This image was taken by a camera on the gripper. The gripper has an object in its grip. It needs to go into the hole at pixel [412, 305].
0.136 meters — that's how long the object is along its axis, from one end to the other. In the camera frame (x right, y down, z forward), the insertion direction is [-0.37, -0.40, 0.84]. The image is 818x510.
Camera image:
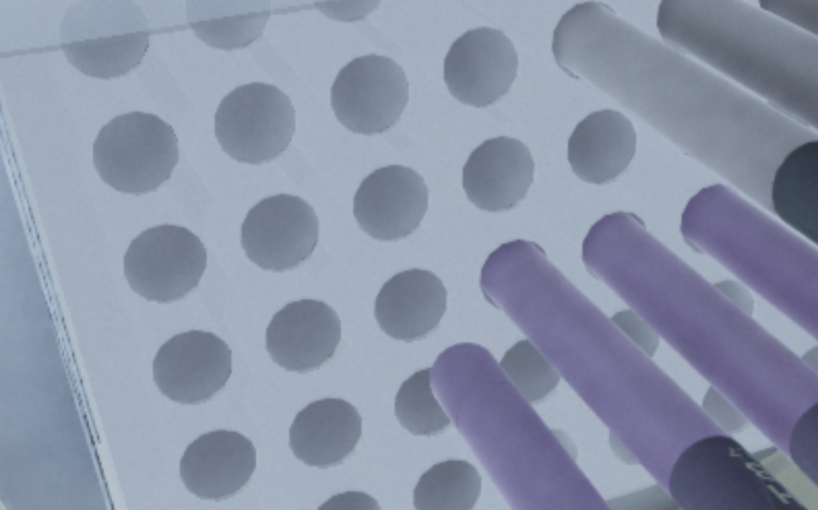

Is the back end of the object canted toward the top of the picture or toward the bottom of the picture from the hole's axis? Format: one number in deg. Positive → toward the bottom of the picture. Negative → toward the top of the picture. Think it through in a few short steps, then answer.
Leading end at x=460, y=370
30 mm back along its center line: x=539, y=481
If it were straight, that would be at x=546, y=480
The difference has a component of 0.0 px toward the bottom of the picture
At about 8.21 px/mm, that's 0.0 / 8.21 = 0.0 mm
Its back end leans asin(0.0 / 30) = 0° that way
=> 0
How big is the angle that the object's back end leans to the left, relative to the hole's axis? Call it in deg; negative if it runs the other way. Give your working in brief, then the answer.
Leading end at x=460, y=370
30 mm back along its center line: x=539, y=481
If it were straight, that would be at x=546, y=480
The difference has a component of 7.0 px to the left
At about 8.91 px/mm, that's 7.0 / 8.91 = 0.8 mm
Its back end leans asin(0.8 / 30) = 2° that way, so its leading end points to the right
=> 2
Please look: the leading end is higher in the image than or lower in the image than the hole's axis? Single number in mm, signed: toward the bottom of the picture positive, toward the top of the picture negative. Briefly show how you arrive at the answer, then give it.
Leading end at x=460, y=370, hole at x=412, y=305
Gap along the axis ≈ 8.7 mm
Pushed straight in, it lands at x=438, y=343
Its miss has a component of 41.3 px toward the bottom of the picture
Scale that way ≈ 7.4 px/mm
Offset = 41.3 / 7.4 = 5.6 mm
=> 5.6
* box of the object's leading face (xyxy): [426, 338, 493, 402]
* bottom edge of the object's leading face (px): x=461, y=402
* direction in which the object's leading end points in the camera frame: [-0.35, -0.41, 0.84]
